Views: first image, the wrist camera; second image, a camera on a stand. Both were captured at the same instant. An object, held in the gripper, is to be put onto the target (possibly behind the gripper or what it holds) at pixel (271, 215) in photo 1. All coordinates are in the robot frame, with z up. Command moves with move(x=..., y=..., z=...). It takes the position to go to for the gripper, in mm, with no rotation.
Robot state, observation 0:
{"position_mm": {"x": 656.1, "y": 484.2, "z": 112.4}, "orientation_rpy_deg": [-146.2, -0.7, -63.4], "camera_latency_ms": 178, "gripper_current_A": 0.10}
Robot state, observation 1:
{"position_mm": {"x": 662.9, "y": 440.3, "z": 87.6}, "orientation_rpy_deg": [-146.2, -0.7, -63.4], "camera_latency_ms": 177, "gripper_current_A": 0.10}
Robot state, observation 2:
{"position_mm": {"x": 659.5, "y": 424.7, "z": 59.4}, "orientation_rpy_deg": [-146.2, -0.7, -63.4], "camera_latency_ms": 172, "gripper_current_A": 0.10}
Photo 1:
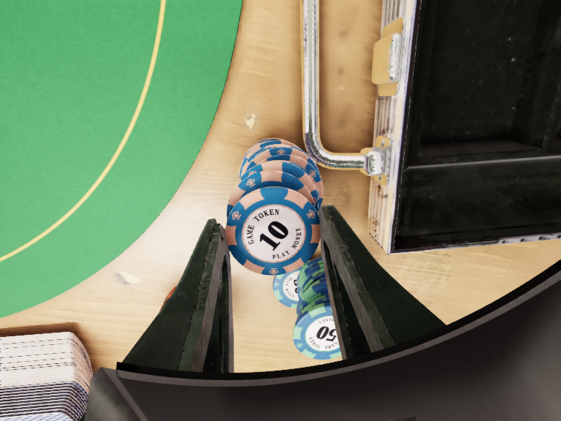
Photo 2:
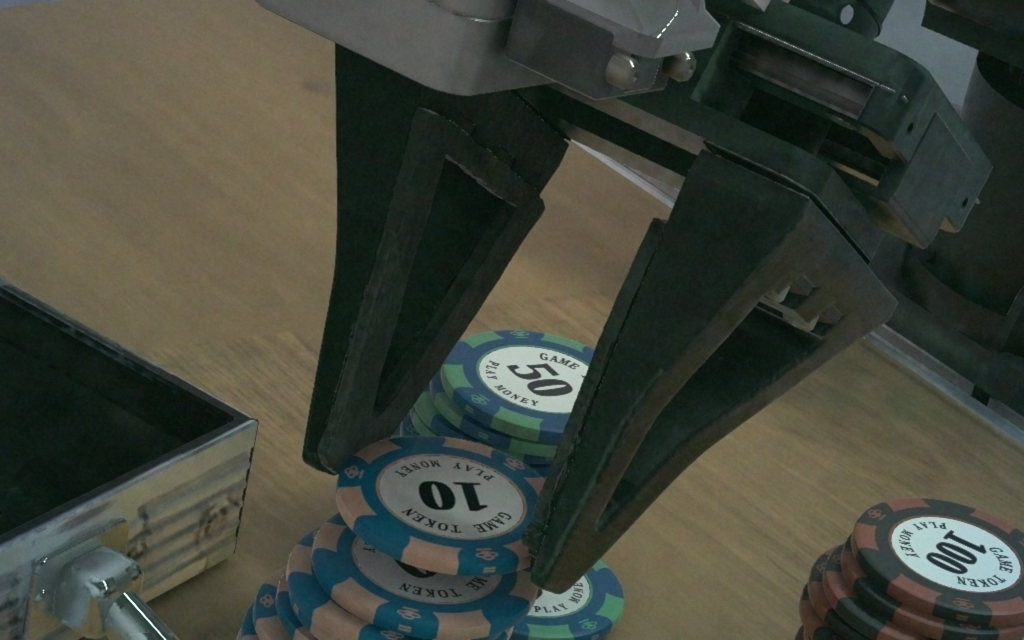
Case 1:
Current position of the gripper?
{"x": 659.5, "y": 424.7, "z": 59.4}
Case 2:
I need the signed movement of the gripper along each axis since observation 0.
{"x": 3.4, "y": -59.5, "z": -53.0}
